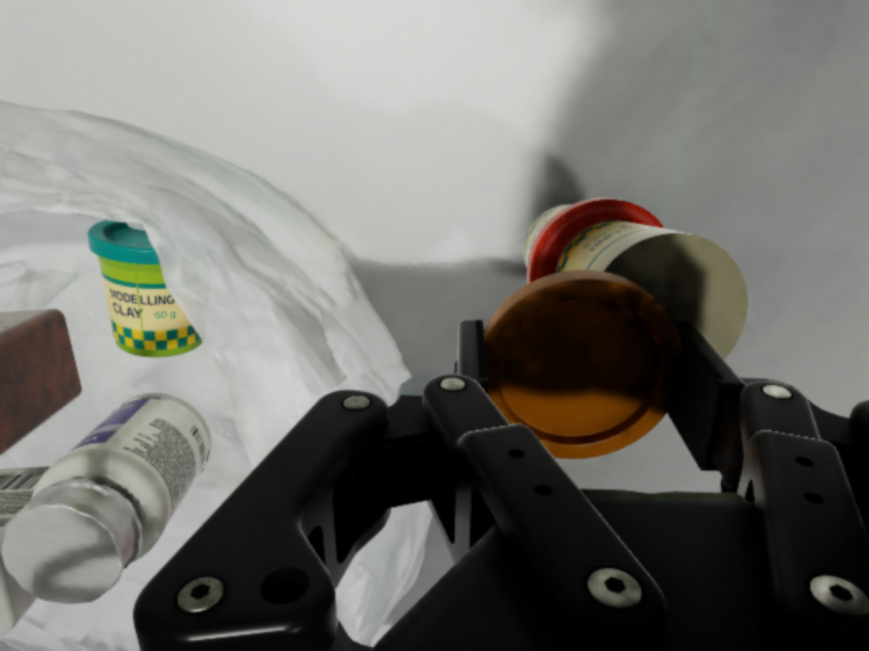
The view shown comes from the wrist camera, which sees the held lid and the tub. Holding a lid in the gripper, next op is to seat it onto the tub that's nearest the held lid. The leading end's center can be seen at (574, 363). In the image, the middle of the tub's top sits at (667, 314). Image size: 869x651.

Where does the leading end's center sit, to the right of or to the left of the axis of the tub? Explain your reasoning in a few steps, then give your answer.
Leading end at (574, 363), tub at (667, 314)
Gap along the axis ≈ 6.5 mm
Pushed straight on, it lands at (568, 354)
Its miss has a component of 95.1 px left
Scale that way ≈ 3.72 px/mm
Offset = 95.1 / 3.72 = 25.6 mm
Answer: left

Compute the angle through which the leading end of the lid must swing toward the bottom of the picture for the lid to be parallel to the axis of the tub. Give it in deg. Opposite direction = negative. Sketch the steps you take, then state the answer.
Leading end at (574, 363)
10 mm back along its center line: (581, 382)
If it were straight, that would be at (585, 377)
The difference has a component of 5.2 px toward the bottom of the picture
At about 3.85 px/mm, that's 5.2 / 3.85 = 1.4 mm
Its tail end leans asin(1.4 / 10) = 8° that way, so its leading end points toward the top of the picture
Answer: 8

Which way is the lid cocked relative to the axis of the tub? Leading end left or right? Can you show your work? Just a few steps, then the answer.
Leading end at (574, 363)
10 mm back along its center line: (581, 382)
If it were straight, that would be at (585, 377)
The difference has a component of 2.8 px left
At about 4.09 px/mm, that's 2.8 / 4.09 = 0.7 mm
Its tail end leans asin(0.7 / 10) = 4° that way, so its leading end points right
Answer: right

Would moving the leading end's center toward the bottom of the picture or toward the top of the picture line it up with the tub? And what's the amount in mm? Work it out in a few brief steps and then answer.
Leading end at (574, 363), tub at (667, 314)
Gap along the axis ≈ 6.5 mm
Pushed straight on, it lands at (568, 354)
Its miss has a component of 39.8 px toward the bottom of the picture
Scale that way ≈ 3.6 px/mm
Offset = 39.8 / 3.6 = 11.1 mm
Answer: 11.1 mm up

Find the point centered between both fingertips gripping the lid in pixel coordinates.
(568, 348)

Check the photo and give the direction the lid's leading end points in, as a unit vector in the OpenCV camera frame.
[0.04, -0.41, 0.91]

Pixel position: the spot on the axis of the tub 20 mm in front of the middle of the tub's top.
(701, 337)

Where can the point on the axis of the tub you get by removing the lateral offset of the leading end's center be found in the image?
(677, 321)
